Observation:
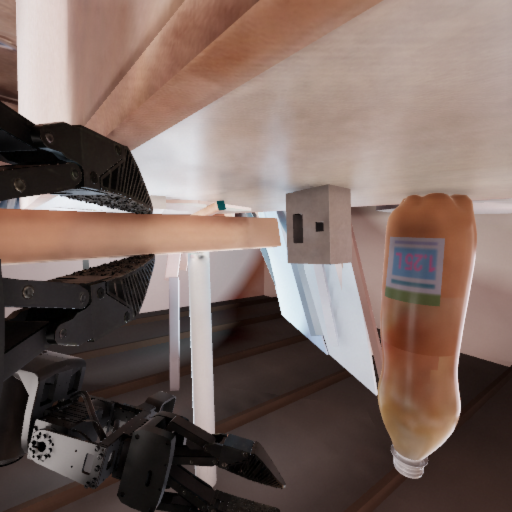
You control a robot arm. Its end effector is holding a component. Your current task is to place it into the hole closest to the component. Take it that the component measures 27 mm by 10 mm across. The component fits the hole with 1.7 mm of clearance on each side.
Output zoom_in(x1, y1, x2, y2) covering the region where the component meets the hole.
zoom_in(180, 150, 360, 330)
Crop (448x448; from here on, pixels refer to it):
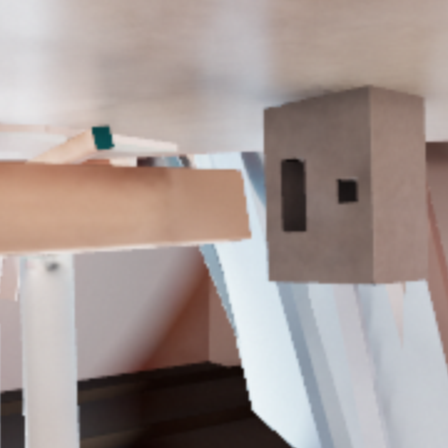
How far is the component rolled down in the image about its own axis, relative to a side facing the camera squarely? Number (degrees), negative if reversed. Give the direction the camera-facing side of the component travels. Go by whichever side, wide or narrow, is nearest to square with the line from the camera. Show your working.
Across its leading end, its midline runs from (232, 171) to (242, 240)
Square to the camera, that would run from (236, 171) to (237, 241)
So it's rolled about 10° up in the image
Answer: -10
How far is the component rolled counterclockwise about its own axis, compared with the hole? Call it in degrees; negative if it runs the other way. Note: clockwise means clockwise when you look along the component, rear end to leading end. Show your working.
Across its leading end, its midline runs from (232, 171) to (242, 240)
Matched to the hole, that would run from (235, 171) to (238, 241)
So it's rolled about 7° counterclockwise
Answer: 7
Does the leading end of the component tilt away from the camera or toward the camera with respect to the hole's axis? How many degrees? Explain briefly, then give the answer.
If it were straight, the component would be seen about 46° from end-on
It's seen about 42° from end-on
Its rear end leans 46 - 42 = 4° toward the camera, so its leading end points away from the camera
Answer: away, 4°
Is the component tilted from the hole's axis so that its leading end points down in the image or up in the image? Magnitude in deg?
up, 1°
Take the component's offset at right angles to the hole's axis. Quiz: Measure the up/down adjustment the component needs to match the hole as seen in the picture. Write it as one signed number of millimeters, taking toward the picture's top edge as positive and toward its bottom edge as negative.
+4.6 mm
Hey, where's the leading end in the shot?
(237, 206)
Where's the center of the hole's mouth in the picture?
(293, 195)
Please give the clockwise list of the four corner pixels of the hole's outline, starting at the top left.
(280, 160), (304, 157), (306, 231), (282, 232)
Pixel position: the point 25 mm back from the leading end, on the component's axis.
(191, 206)
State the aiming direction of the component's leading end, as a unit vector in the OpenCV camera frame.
[0.71, -0.07, 0.70]
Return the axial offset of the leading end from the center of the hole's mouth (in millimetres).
32.5 mm
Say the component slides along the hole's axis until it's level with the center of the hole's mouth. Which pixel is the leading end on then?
(294, 206)
